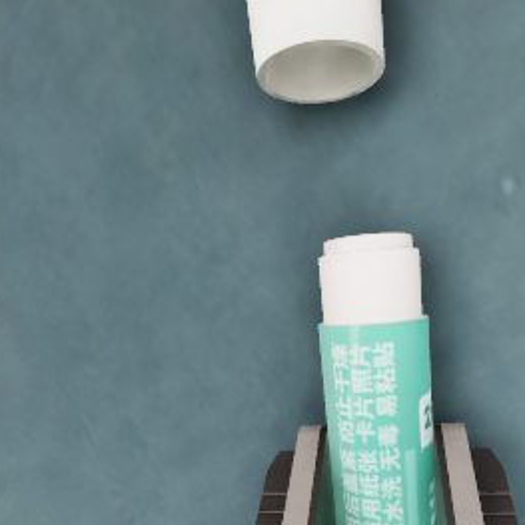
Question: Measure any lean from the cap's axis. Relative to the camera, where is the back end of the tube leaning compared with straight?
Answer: Toward the camera

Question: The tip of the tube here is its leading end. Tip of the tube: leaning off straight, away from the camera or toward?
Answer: Away

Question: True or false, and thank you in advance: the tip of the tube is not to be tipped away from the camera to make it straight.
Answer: True

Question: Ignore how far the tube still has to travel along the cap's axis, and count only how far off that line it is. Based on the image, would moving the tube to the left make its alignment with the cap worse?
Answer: No
